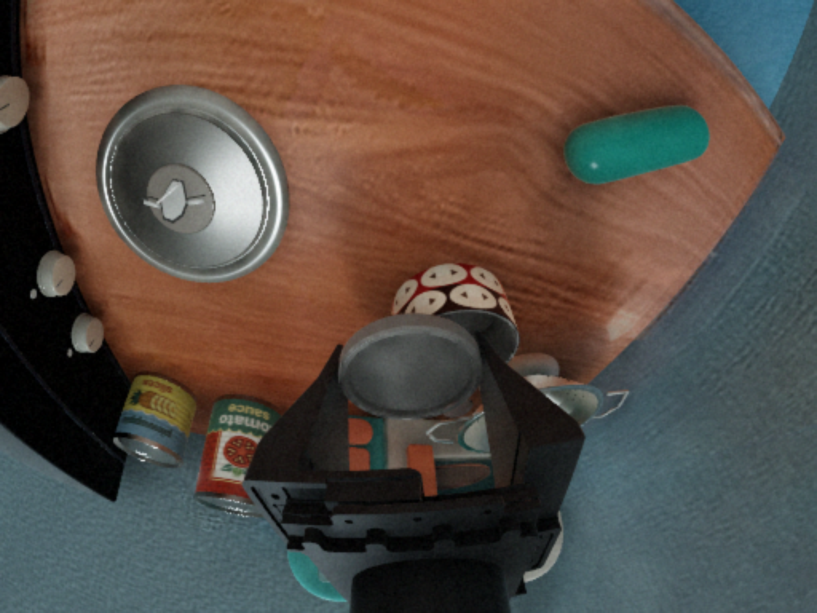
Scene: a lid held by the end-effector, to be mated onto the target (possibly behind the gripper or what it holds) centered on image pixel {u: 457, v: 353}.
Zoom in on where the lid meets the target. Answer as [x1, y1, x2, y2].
[170, 170, 590, 590]
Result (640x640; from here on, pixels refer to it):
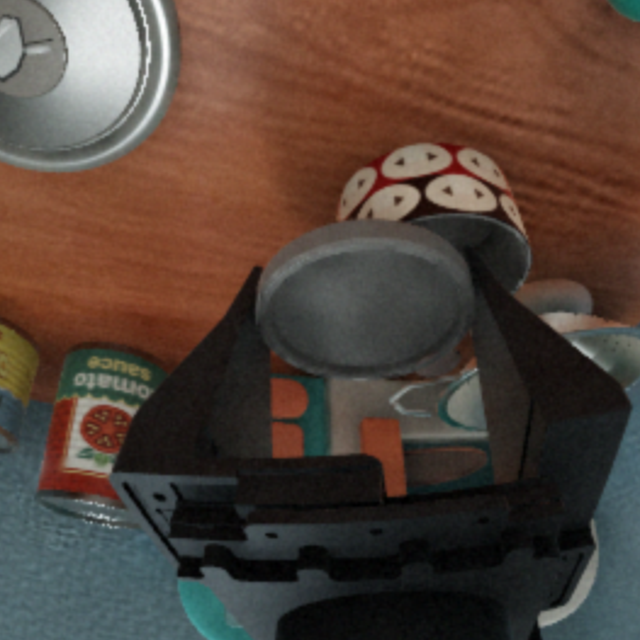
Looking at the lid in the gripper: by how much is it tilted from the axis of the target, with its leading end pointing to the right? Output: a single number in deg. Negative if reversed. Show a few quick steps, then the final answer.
Leading end at (365, 299)
10 mm back along its center line: (367, 324)
If it were straight, that would be at (367, 326)
The difference has a component of 0.3 px to the right
At about 3.33 px/mm, that's 0.3 / 3.33 = 0.1 mm
Its rear end leans asin(0.1 / 10) = 1° that way, so its leading end points to the left
Answer: -1
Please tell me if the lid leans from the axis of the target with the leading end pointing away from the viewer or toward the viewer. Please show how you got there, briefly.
If it were straight, the lid would be seen about 56° from end-on
It's seen about 49° from end-on
Its rear end leans 56 - 49 = 7° toward the viewer, so its leading end points away from the viewer
Answer: away
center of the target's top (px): (437, 279)
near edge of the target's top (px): (434, 213)
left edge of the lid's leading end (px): (261, 312)
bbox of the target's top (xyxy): [339, 212, 532, 329]
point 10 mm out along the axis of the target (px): (442, 305)
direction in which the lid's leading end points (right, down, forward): [-0.05, -0.63, 0.78]
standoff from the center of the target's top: 5.9 mm
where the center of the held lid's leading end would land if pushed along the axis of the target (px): (363, 284)
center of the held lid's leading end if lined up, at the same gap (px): (440, 294)
